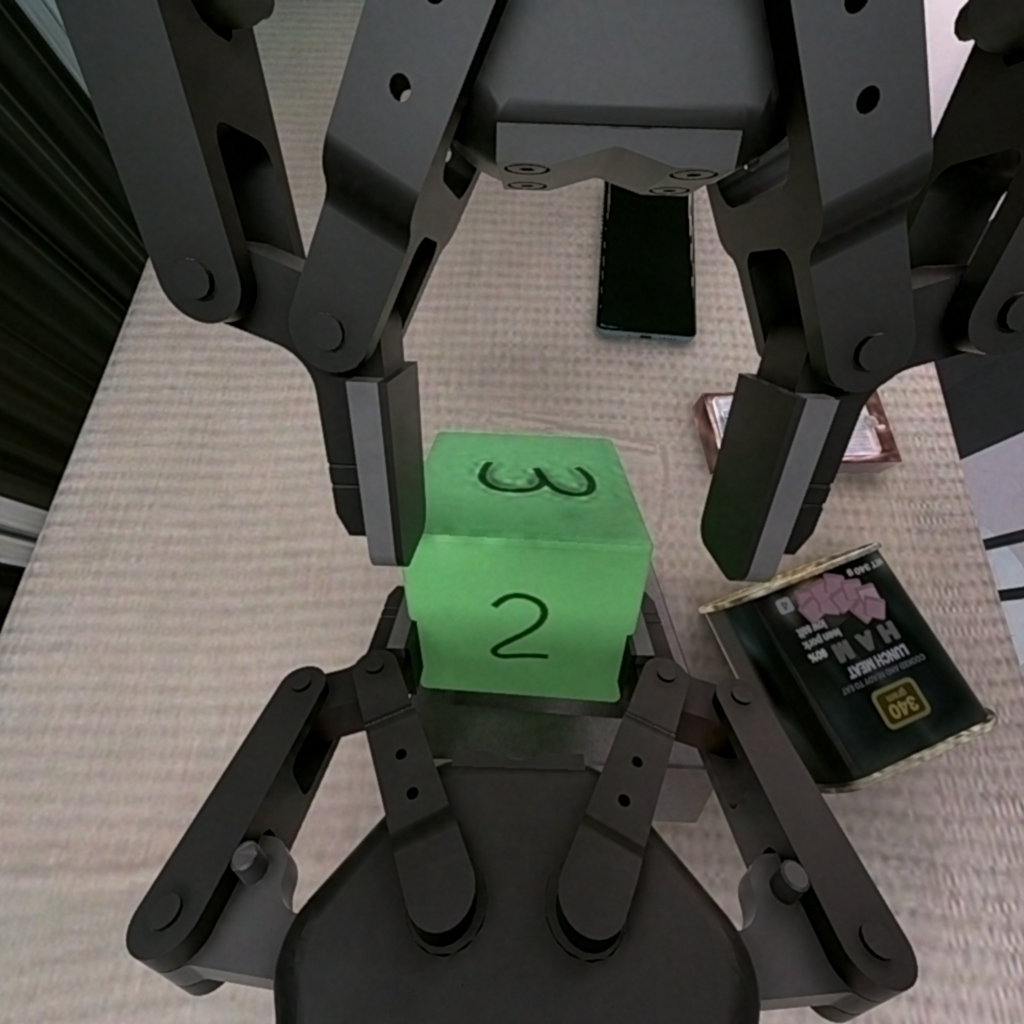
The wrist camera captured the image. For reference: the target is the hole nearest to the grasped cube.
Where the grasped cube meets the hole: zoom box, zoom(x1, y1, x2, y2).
zoom(280, 380, 710, 810)
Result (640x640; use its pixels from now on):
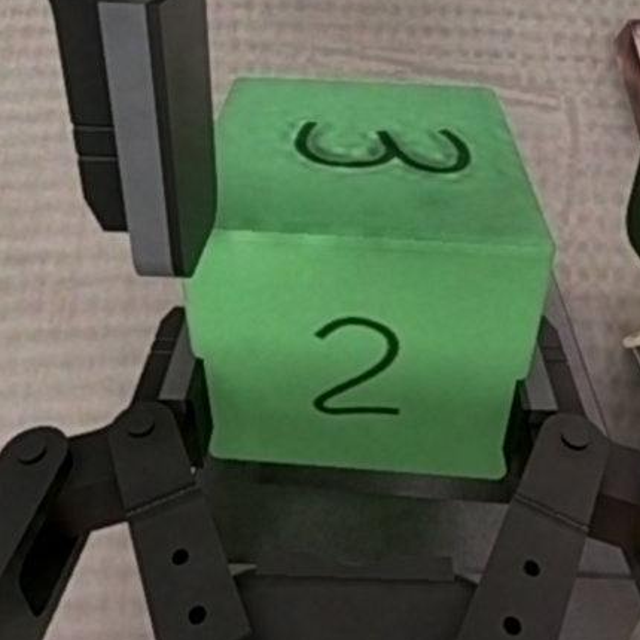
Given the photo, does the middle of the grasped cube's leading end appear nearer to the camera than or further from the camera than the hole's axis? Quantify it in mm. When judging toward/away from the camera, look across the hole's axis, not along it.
nearer, 6.9 mm
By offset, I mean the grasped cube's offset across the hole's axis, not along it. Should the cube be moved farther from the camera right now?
Yes
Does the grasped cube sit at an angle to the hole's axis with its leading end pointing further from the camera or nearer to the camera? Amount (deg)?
nearer, 1°
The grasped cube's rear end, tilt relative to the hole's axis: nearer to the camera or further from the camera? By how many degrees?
further, 1°
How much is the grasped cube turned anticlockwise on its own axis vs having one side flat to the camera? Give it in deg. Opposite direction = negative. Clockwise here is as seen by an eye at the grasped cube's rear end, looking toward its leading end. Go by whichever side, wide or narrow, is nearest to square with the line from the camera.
0
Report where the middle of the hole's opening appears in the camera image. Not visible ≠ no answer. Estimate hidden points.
[383, 378]
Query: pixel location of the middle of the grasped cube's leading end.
[356, 358]
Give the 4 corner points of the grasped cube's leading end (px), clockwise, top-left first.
[250, 270], [465, 275], [506, 481], [204, 473]
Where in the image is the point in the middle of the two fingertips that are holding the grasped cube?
[357, 316]
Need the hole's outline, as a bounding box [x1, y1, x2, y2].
[239, 288, 533, 504]
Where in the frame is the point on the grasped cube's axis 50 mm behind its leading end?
[360, 210]
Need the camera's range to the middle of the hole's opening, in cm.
20.9 cm
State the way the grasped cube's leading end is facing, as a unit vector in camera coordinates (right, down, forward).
[-0.01, 0.84, 0.54]
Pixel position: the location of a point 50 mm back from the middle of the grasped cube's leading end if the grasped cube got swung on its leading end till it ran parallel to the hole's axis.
[359, 212]
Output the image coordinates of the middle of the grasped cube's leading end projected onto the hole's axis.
[385, 341]
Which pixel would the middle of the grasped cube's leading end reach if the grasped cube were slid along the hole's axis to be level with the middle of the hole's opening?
[355, 395]
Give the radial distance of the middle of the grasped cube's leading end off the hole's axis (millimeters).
10.7 mm
